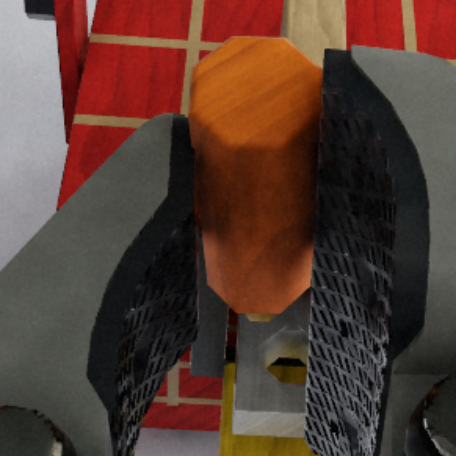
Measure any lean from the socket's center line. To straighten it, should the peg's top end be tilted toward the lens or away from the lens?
Away from the lens, 12.7 degrees.

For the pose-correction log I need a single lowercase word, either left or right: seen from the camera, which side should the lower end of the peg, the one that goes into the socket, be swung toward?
left

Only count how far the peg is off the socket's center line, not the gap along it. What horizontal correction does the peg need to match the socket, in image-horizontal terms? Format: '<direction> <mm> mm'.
right 5.3 mm

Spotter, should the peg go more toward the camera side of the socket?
Yes

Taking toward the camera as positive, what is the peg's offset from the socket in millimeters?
-1.2 mm
